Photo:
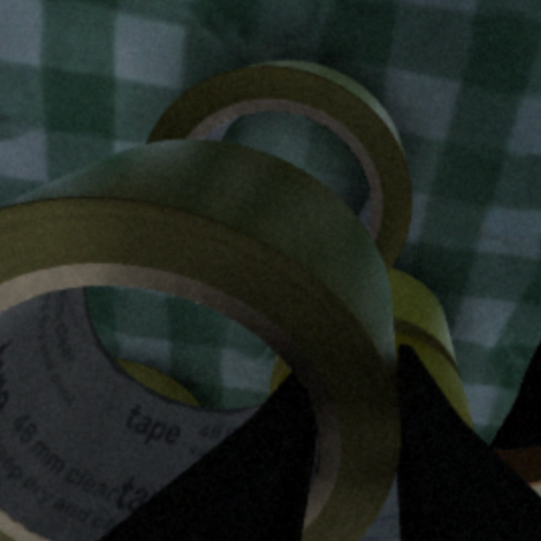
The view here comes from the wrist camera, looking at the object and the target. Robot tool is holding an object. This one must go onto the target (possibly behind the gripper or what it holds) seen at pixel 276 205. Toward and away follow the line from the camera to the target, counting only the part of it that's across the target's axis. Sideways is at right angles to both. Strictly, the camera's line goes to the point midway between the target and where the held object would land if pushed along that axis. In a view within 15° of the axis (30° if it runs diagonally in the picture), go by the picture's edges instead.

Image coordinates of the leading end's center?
[214, 310]

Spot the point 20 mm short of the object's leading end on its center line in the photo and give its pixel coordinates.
[186, 359]

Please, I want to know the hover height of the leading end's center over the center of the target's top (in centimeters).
4.51

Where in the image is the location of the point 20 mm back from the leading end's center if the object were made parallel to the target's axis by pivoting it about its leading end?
[186, 359]

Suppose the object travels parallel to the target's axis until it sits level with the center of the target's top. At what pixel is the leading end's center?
[255, 241]

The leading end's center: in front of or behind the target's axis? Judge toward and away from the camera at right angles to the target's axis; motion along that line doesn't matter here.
Behind

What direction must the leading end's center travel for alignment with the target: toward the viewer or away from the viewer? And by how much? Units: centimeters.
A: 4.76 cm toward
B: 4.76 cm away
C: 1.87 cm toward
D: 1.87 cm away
C

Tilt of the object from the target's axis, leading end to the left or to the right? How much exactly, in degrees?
0°

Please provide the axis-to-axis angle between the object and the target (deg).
0
